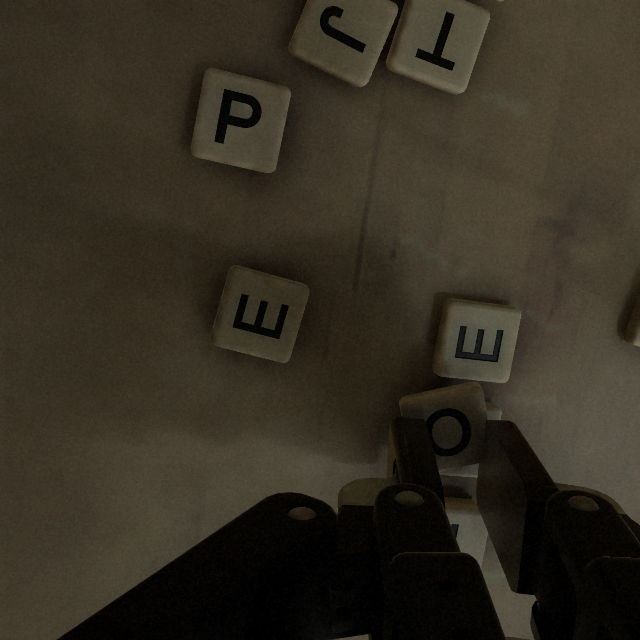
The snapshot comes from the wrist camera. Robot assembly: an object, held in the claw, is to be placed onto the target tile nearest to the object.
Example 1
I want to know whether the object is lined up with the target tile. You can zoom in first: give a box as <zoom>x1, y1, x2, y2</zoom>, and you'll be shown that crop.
<zoom>330, 290, 580, 540</zoom>
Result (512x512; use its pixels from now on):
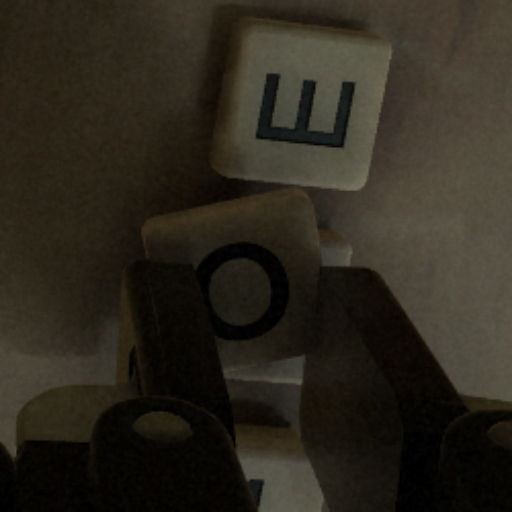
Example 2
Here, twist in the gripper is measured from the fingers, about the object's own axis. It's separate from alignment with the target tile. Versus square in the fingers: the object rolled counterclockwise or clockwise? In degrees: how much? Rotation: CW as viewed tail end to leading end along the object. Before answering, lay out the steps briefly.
Across its leading end, its midline runs from (153, 294) to (316, 260)
Square in the fingers, that would run from (152, 275) to (317, 279)
So it's rolled about 14° counterclockwise
So: counterclockwise, 14°
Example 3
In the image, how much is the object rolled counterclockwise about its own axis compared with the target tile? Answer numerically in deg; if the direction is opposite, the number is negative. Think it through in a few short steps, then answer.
Across its leading end, its midline runs from (153, 294) to (316, 260)
Matched to the target tile, that would run from (153, 267) to (316, 287)
So it's rolled about 21° counterclockwise
So: +21
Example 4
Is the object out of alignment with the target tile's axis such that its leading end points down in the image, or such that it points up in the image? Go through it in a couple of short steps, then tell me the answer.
Leading end at (235, 277)
10 mm back along its center line: (254, 313)
If it were straight, that would be at (265, 307)
The difference has a component of 5.9 px down in the image
At about 8.85 px/mm, that's 5.9 / 8.85 = 0.7 mm
Its tail end leans asin(0.7 / 10) = 4° that way, so its leading end points up in the image
So: up
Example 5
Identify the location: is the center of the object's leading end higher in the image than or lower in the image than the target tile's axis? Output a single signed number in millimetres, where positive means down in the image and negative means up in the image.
-6.8
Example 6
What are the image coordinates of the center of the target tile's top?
(269, 309)
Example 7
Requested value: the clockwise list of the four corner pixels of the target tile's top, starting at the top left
(207, 226), (357, 240), (329, 389), (180, 378)
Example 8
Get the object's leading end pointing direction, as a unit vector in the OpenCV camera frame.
[-0.04, -0.25, 0.97]
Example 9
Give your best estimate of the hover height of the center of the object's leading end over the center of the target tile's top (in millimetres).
7.1 mm
